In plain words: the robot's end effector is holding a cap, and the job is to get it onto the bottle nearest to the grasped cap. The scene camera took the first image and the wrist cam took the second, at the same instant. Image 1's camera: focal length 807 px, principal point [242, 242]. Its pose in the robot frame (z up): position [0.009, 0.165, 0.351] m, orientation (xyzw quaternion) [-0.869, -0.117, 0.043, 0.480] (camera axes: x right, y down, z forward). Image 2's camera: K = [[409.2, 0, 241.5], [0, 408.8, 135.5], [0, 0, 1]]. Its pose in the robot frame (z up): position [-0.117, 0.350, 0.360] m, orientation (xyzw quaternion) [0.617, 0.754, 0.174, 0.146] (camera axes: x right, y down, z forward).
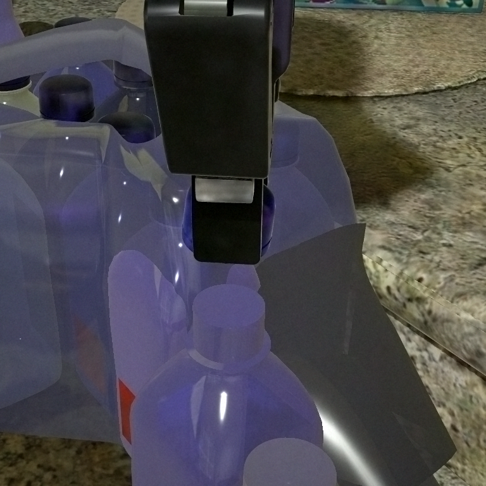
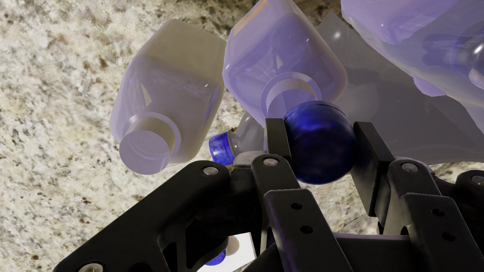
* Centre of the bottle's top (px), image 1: [229, 305]
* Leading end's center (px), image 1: [226, 238]
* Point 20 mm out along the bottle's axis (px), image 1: [230, 258]
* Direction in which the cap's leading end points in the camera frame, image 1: [-0.13, 0.82, 0.56]
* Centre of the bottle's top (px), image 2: [294, 114]
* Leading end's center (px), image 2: [314, 132]
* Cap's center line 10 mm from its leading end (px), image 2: [317, 145]
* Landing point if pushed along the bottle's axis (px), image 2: [306, 110]
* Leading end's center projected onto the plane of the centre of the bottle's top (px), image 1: [224, 295]

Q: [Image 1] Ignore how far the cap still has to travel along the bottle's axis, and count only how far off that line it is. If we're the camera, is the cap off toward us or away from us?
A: away from us

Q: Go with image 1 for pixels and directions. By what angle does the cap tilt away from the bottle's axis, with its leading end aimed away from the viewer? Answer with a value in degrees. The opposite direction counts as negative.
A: 2

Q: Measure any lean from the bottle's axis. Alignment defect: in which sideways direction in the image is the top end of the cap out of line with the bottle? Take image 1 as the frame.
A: Right

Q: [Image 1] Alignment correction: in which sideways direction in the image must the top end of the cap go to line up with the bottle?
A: Left
